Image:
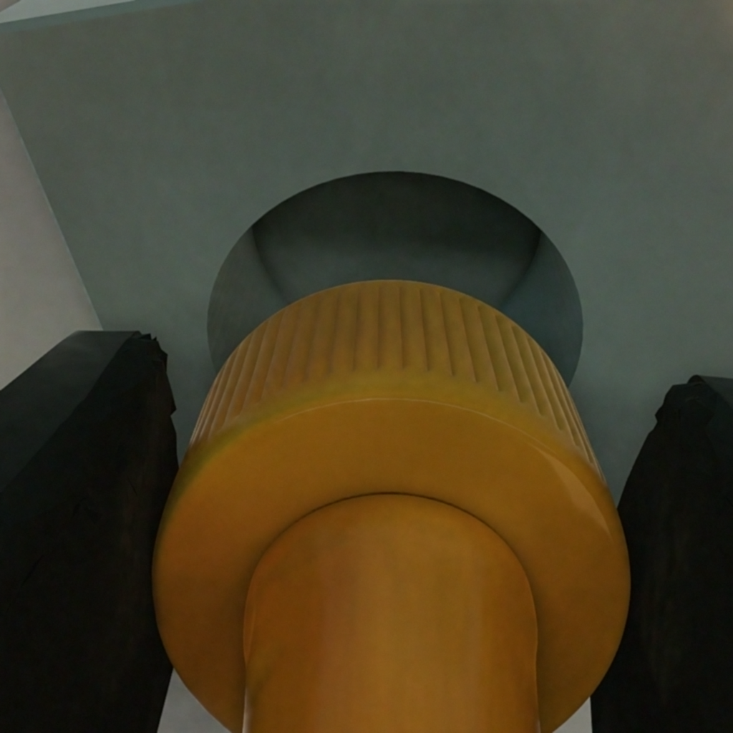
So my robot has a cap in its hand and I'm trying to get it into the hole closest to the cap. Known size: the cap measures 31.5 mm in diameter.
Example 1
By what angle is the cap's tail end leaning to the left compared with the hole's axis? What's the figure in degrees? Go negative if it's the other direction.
-1
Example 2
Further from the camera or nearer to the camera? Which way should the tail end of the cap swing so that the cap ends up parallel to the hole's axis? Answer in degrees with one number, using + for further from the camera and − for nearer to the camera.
+15
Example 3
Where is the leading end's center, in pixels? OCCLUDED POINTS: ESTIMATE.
(387, 459)
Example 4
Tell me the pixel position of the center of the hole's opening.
(393, 348)
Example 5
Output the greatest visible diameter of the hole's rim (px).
376 px
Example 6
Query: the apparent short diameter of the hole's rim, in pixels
309 px
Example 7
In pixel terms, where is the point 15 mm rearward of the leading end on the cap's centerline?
(388, 565)
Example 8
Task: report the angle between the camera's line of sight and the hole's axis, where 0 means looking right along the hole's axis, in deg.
35°
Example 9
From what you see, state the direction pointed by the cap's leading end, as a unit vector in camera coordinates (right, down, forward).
[0.02, -0.36, 0.93]
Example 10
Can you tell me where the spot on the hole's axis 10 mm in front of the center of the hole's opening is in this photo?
(391, 411)
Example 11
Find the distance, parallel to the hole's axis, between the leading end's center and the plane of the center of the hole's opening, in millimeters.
16.2 mm
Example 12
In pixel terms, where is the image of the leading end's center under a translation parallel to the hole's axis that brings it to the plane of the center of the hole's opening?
(390, 348)
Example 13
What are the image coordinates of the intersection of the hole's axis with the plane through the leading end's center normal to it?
(390, 459)
